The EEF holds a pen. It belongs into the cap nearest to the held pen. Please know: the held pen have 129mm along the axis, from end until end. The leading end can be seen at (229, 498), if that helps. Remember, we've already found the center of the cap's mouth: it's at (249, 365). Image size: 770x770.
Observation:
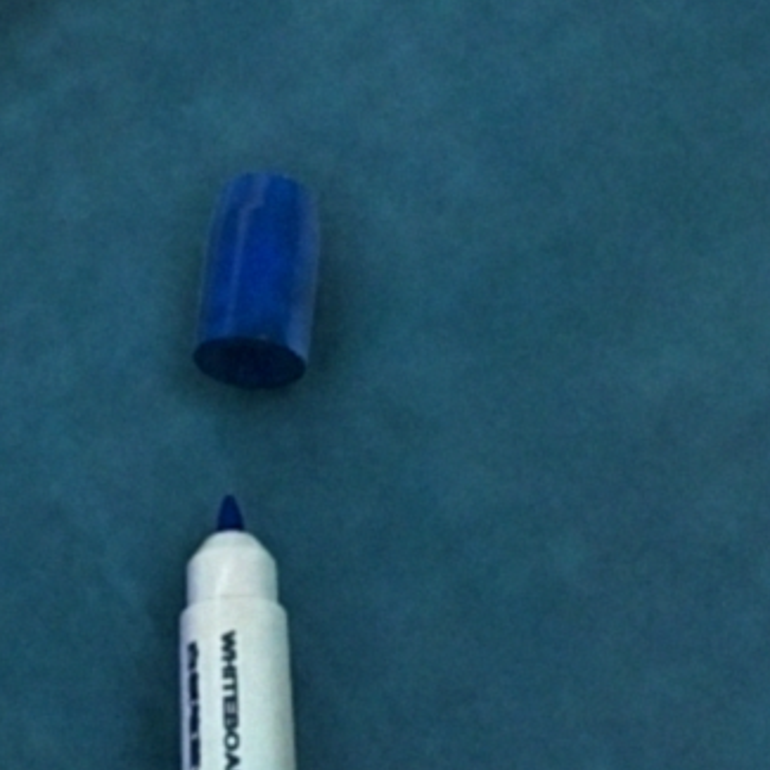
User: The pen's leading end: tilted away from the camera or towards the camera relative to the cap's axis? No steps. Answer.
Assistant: away

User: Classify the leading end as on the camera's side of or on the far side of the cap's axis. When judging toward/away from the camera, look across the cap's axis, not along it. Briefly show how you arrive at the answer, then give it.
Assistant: Leading end at (229, 498), cap at (249, 365)
Gap along the axis ≈ 25.6 mm
Pushed straight in, it lands at (246, 342)
Its miss has a component of 23.1 px towards the camera
Scale that way ≈ 2.82 px/mm
Offset = 23.1 / 2.82 = 8.2 mm
Final answer: camera's side

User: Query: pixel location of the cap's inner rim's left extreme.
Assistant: (208, 360)

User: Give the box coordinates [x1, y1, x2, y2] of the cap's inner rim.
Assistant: [208, 345, 290, 383]

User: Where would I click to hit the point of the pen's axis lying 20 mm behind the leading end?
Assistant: (233, 616)
